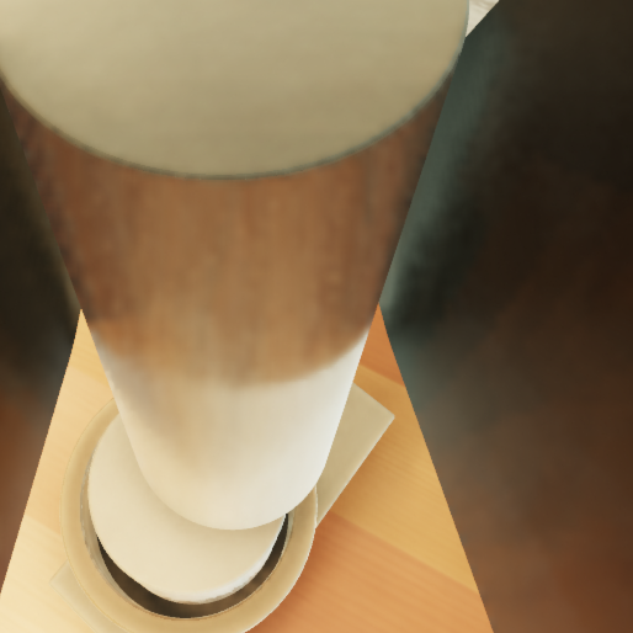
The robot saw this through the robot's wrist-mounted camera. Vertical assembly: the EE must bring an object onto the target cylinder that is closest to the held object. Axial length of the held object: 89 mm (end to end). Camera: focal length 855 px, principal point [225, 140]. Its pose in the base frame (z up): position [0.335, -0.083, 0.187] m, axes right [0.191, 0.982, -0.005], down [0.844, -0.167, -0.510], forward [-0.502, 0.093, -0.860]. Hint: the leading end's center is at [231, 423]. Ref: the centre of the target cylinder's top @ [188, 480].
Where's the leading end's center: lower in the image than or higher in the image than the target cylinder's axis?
Higher
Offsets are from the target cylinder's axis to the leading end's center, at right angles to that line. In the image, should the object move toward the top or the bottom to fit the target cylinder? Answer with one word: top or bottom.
bottom
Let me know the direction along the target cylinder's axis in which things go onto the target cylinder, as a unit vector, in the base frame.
[0.00, 0.00, -1.00]
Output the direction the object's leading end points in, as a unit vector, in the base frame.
[0.07, -0.01, -1.00]
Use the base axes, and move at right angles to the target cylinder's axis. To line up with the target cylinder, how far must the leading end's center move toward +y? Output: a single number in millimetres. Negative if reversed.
-7.5
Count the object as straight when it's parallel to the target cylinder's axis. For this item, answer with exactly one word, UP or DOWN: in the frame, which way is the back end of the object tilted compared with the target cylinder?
UP
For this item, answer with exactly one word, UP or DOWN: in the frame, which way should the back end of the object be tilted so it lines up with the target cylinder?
DOWN
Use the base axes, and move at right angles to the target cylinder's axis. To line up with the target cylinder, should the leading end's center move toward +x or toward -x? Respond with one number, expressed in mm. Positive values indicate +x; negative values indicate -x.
6.1
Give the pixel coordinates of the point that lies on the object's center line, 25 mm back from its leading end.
[230, 361]
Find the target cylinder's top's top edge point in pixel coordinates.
[190, 378]
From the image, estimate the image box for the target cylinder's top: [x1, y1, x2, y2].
[87, 380, 289, 593]
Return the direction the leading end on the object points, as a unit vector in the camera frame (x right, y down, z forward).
[0.01, 0.57, 0.82]
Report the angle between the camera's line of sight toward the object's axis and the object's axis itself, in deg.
16°
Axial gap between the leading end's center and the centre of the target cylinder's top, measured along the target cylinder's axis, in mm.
Unclear when looking along the axis: probably 0 to 10 mm. A look from the side would settle it.
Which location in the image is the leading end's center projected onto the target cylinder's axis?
[187, 477]
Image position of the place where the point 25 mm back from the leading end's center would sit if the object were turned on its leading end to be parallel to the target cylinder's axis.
[232, 375]
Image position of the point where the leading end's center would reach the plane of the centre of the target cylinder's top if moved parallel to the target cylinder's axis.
[231, 426]
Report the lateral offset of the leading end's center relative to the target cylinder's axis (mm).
9.7 mm
